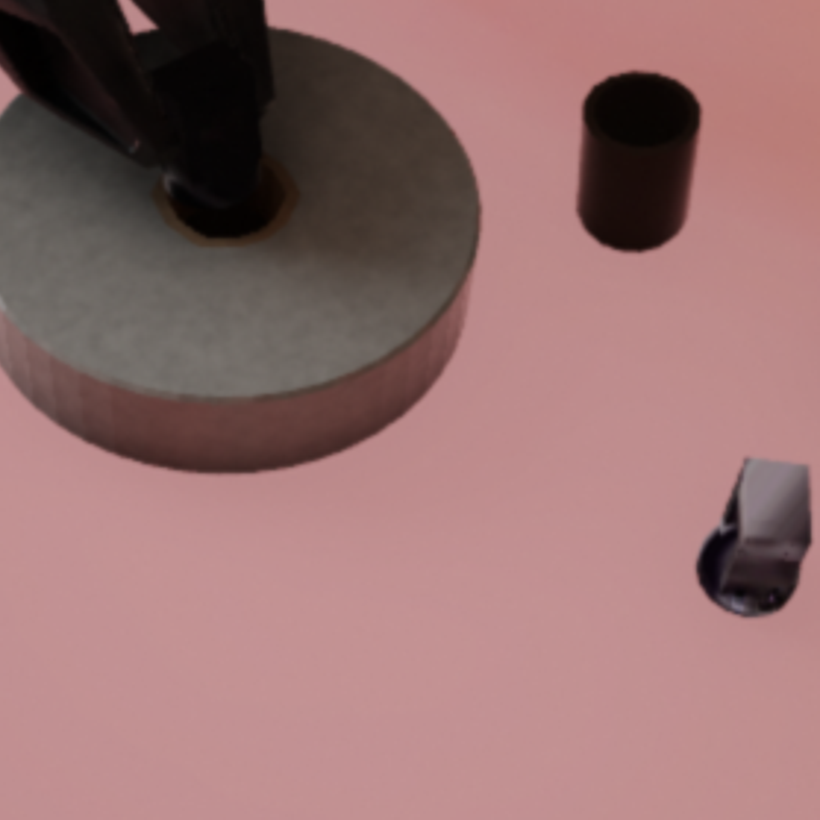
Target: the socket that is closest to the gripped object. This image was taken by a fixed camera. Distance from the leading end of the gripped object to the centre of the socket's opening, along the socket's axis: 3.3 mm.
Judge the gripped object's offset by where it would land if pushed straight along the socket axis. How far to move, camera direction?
0.8 mm away from the camera.
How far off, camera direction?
0.8 mm too close to the camera.
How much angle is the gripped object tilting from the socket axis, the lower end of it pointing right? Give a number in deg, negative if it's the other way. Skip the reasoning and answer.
5
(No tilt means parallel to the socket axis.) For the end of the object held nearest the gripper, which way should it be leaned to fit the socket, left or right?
right
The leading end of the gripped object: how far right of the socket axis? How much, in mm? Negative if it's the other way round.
-1.5
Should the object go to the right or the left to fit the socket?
It should go to the right.
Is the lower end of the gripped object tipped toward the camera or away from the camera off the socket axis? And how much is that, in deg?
toward, 6°
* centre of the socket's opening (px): (226, 194)
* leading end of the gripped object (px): (213, 180)
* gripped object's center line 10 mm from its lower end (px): (204, 113)
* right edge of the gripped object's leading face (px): (262, 177)
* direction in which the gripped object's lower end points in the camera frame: [0.02, 0.68, 0.73]
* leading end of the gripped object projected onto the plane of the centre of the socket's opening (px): (213, 199)
